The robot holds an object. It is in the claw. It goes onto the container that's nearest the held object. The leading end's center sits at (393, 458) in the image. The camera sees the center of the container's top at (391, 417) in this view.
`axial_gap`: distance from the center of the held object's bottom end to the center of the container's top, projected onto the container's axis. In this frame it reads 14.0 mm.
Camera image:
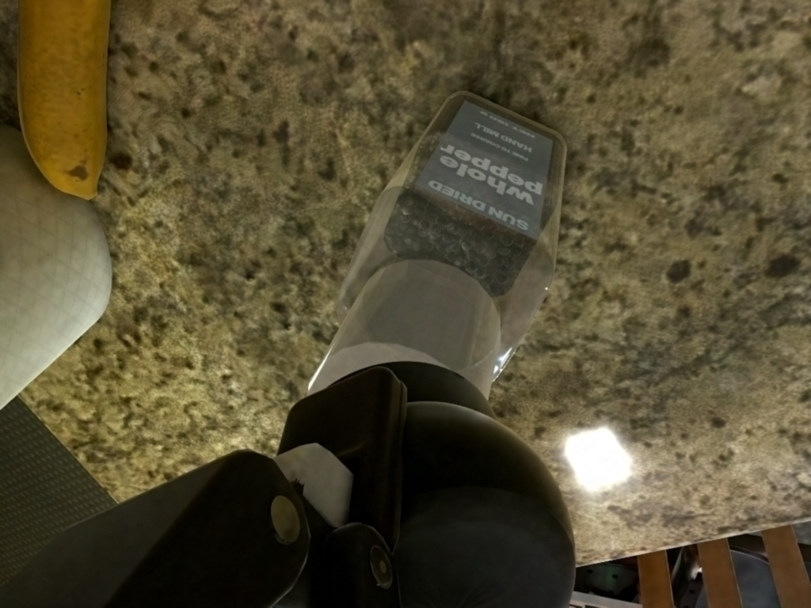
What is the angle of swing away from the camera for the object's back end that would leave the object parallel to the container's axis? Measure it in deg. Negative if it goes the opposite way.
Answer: 14.7

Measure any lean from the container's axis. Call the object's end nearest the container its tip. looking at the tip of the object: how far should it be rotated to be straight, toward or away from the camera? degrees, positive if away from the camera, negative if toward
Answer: -14.7°

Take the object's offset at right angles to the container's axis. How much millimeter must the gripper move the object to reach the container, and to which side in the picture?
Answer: 3.5 mm to the left

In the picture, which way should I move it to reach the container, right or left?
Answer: left

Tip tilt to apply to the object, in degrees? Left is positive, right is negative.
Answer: -22.3°

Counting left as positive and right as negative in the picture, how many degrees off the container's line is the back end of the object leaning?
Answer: -22.3°

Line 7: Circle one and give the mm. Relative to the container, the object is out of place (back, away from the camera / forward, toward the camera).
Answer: Forward, toward the camera, 1.8 mm

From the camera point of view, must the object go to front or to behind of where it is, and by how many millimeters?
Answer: To behind, 1.8 mm
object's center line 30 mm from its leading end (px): (427, 558)
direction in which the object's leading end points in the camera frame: [-0.22, -0.39, 0.89]
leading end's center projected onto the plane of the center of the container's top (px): (407, 417)
